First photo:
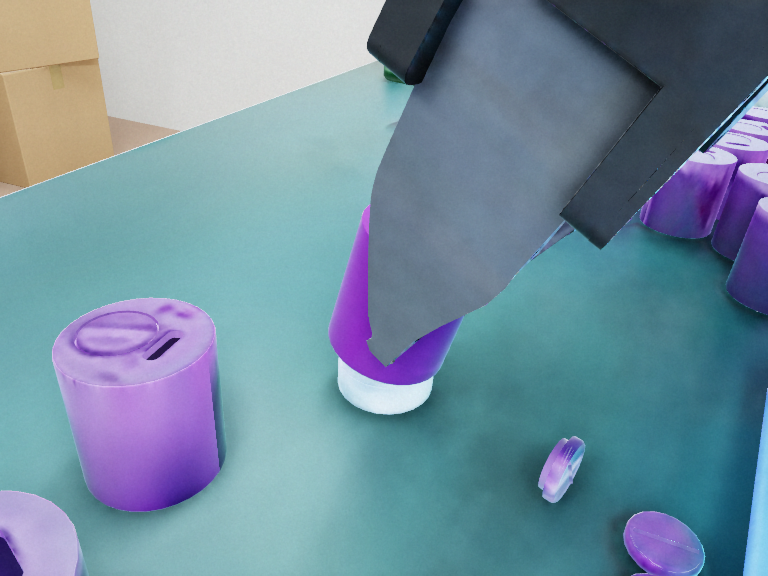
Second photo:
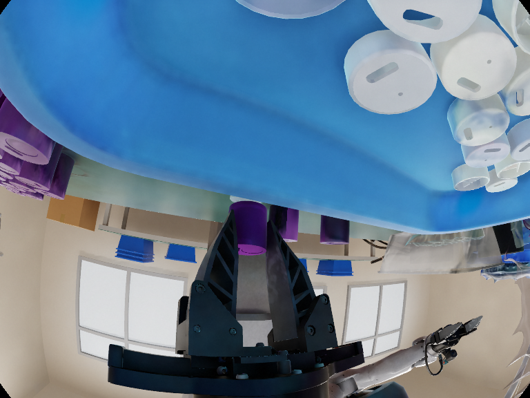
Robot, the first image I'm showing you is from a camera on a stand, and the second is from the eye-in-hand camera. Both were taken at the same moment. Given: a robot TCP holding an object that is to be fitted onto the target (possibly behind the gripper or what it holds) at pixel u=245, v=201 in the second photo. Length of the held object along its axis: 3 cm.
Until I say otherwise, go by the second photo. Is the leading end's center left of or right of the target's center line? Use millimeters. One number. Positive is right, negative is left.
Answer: 2
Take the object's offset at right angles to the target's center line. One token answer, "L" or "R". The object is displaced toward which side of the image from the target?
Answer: R
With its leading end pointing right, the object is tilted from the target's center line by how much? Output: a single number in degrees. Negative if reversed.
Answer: -2
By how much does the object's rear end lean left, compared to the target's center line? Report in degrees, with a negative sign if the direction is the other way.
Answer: -2
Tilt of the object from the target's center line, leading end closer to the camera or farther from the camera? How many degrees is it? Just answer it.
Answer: Farther, 13°
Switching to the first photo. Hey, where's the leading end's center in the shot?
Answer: [386, 342]
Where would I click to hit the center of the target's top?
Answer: [386, 356]
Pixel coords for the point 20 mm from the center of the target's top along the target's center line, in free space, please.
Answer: [392, 284]
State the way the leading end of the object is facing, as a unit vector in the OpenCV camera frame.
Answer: [-0.28, 0.78, 0.56]
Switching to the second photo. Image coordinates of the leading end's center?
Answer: [248, 209]
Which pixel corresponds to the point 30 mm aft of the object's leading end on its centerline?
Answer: [245, 250]
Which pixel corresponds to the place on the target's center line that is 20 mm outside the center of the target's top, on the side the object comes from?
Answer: [242, 228]
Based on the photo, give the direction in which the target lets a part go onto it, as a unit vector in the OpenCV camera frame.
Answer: [0.08, -0.96, 0.27]
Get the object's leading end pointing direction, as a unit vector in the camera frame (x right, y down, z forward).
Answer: [0.02, -0.88, 0.48]
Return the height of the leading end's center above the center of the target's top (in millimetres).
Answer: 6 mm
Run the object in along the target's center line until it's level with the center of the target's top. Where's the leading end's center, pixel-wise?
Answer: [248, 201]
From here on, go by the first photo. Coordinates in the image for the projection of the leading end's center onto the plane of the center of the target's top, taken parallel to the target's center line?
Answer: [384, 362]
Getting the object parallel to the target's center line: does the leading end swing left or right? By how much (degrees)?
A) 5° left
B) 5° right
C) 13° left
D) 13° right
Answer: D
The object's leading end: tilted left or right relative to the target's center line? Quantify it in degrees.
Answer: Left, 13°
